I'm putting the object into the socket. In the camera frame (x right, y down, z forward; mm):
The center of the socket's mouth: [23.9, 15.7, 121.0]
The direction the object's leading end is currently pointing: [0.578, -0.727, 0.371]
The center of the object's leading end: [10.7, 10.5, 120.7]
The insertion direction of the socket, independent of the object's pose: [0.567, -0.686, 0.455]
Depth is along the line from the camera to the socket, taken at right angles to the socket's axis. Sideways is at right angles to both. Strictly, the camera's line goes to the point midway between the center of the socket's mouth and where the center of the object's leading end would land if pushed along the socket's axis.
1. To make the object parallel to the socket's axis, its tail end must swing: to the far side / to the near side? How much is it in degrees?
5° to the near side

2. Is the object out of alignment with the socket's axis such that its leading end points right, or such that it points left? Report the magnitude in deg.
0°

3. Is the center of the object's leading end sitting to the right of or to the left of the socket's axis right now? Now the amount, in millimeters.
14 mm left

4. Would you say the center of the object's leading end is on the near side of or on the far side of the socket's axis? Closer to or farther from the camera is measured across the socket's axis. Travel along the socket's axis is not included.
Near side
